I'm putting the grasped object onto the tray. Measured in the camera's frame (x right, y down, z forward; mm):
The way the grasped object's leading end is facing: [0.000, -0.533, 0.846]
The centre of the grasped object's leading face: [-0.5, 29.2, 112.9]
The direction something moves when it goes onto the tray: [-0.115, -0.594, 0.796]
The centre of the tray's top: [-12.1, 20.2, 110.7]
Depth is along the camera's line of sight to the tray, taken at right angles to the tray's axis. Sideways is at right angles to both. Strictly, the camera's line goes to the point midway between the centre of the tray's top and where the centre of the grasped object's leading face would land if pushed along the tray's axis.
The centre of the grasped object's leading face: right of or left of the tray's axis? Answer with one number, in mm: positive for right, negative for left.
10.8
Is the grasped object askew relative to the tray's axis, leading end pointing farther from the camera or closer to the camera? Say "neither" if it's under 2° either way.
farther
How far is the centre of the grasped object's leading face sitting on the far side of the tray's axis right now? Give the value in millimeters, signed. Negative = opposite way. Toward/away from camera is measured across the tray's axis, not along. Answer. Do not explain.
8.8
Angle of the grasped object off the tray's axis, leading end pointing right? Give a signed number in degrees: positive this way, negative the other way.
6.4
